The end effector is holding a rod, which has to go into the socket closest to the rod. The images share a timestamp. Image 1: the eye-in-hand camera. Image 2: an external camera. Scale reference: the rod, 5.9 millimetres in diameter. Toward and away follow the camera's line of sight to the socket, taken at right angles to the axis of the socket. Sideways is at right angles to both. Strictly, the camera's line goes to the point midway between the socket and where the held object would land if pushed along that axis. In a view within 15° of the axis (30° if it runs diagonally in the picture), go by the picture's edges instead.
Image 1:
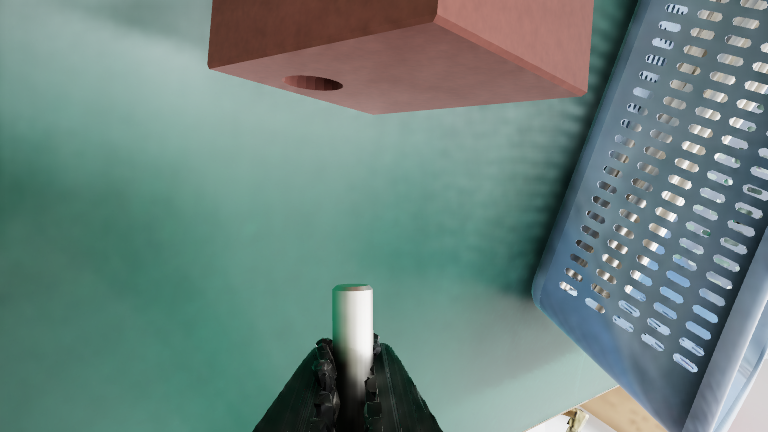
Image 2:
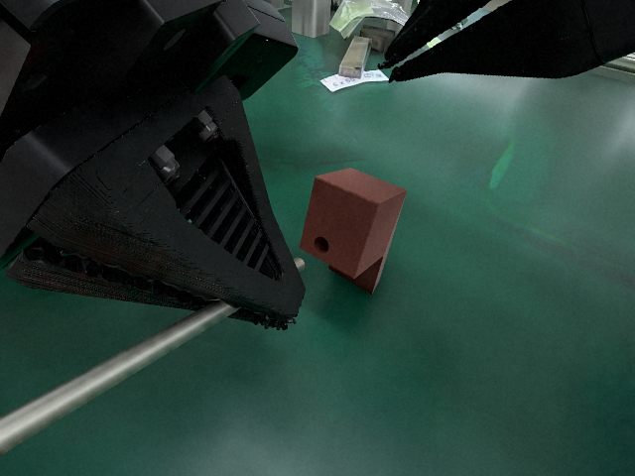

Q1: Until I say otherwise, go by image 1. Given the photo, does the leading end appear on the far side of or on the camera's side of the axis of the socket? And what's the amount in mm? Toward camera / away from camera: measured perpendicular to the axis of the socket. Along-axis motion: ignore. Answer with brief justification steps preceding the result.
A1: Image 1: leading end at (352, 285), socket at (312, 83)
Image 2: leading end at (299, 264), socket at (321, 245)
Let g be the gap along the axis, d the offset away from image 1's camera, and s the offset to the right in image 1
s ≈ 8.1 mm
In image 1 it looks 28.4 mm out along the axis: 0.98 g + 0.22 d - 0.01 s = 28.4
In image 2 it looks 2.6 mm across the axis (down is positive): 0.99 d + 0.12 s = 2.6
Solving: g = 28.7 mm, d = 1.6 mm
Answer: 1.6 mm to the far side

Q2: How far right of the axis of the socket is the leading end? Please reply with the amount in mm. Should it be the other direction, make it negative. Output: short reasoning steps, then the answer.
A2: Leading end at (352, 285), socket at (312, 83)
Gap along the axis ≈ 28.9 mm
Pushed straight in, it lands at (367, 91)
Its miss has a component of 55.5 px right
Scale that way ≈ 6.84 px/mm
Offset = 55.5 / 6.84 = 8.1 mm
Answer: 8.1

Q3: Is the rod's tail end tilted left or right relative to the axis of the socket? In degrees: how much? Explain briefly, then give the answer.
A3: Leading end at (352, 285)
20 mm back along its center line: (353, 421)
If it were straight, that would be at (341, 420)
The difference has a component of 11.5 px right
At about 6.79 px/mm, that's 11.5 / 6.79 = 1.7 mm
Its tail end leans asin(1.7 / 20) = 5° that way, so its leading end points left
Answer: 5° right

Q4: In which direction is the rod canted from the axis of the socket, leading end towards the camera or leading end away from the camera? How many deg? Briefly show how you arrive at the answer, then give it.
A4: If it were straight, the rod would be seen about 96° from end-on
It's seen about 95° from end-on
Its tail end leans 96 - 95 = 1° towards the camera, so its leading end points away from the camera
Answer: 1° away

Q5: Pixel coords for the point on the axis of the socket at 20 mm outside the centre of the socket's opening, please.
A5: (301, 221)

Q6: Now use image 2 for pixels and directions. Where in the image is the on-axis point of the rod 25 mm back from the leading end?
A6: (261, 285)

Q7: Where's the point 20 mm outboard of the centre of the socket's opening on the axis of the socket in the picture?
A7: (297, 258)

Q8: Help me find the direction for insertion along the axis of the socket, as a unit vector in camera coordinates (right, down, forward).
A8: [0.55, -0.28, 0.79]

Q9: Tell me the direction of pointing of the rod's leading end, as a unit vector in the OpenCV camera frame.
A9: [0.49, -0.24, 0.84]

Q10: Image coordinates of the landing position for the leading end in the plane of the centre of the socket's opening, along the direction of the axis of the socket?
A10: (335, 243)

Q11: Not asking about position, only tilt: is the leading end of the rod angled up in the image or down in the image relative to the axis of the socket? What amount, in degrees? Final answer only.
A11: 0°
